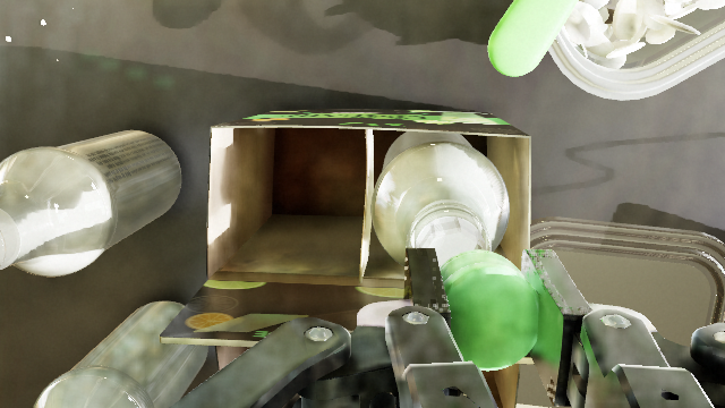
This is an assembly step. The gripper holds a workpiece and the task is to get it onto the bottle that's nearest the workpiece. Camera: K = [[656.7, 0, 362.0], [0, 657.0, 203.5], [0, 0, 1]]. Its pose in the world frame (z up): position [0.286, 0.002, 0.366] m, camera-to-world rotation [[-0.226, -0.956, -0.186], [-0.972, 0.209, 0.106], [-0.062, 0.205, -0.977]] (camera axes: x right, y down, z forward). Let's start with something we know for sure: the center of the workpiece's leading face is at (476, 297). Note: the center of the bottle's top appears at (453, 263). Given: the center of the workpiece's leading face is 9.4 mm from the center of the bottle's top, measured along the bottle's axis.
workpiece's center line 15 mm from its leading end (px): (486, 317)
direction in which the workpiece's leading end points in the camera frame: [0.01, -0.17, 0.99]
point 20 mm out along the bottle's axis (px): (459, 288)
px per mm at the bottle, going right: 3.8
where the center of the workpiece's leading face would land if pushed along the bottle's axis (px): (472, 285)

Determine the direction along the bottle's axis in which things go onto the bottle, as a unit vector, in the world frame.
[0.00, 0.00, -1.00]

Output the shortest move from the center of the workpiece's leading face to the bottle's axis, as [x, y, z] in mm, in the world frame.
[7.0, 3.9, 0.0]

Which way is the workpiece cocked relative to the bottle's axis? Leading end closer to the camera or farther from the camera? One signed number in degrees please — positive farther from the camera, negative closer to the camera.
1

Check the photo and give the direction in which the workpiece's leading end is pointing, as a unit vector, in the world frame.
[-0.02, 0.06, -1.00]

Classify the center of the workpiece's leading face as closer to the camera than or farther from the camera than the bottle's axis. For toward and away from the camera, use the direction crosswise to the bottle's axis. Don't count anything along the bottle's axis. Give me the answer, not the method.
farther

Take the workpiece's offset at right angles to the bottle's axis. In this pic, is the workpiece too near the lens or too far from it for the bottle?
Too far

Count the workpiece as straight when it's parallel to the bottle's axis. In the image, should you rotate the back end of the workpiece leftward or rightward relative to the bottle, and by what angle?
Leftward, 4°

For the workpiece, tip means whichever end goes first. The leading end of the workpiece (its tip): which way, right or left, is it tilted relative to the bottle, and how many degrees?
Left, 4°
